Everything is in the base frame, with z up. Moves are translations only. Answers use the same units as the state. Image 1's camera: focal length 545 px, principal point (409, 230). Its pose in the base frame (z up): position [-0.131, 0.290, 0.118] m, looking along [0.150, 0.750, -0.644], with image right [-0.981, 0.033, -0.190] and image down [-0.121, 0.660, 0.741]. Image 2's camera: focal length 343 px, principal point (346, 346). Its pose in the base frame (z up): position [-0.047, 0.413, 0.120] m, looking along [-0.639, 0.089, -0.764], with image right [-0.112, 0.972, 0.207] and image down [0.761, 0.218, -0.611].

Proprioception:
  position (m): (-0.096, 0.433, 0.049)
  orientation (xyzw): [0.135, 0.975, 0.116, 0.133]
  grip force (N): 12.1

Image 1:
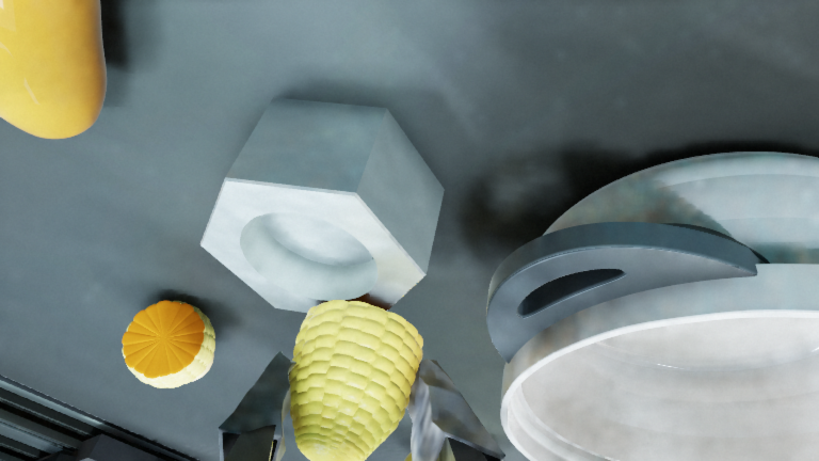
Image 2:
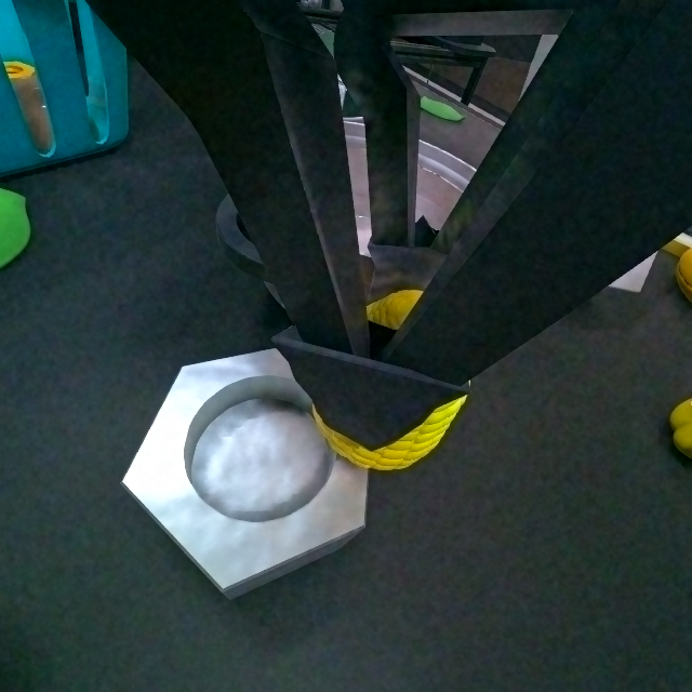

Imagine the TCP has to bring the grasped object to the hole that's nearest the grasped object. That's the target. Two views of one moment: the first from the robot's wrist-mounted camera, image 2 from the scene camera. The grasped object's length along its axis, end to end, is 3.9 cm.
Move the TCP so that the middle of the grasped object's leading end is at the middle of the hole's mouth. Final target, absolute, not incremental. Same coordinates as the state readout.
(-0.082, 0.405, 0.045)
